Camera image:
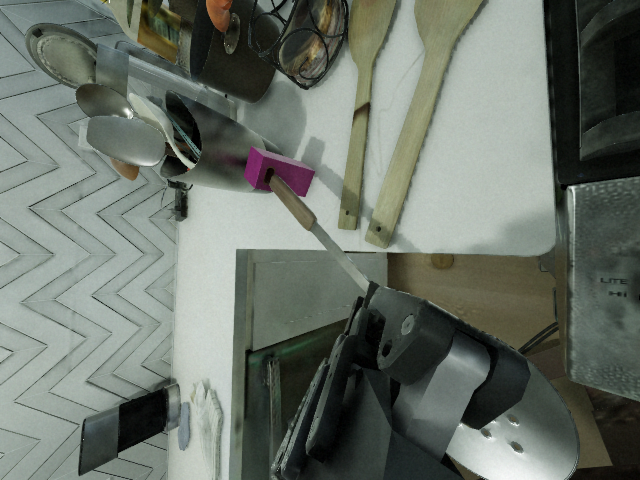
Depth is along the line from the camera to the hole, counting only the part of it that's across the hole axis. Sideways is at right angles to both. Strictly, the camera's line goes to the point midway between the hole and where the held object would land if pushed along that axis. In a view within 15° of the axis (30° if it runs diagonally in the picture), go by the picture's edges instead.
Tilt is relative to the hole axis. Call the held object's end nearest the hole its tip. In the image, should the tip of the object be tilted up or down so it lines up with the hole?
down

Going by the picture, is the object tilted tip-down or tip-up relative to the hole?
tip-up

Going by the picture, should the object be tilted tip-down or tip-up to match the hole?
tip-down

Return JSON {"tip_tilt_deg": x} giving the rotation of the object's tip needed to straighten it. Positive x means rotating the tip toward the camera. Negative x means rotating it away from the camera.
{"tip_tilt_deg": -4.4}

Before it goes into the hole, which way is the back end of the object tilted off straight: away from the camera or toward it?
The back end is tilted 4.4° away from the camera.

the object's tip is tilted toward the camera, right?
yes

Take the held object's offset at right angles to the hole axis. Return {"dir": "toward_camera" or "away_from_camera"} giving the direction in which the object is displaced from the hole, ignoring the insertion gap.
{"dir": "away_from_camera"}
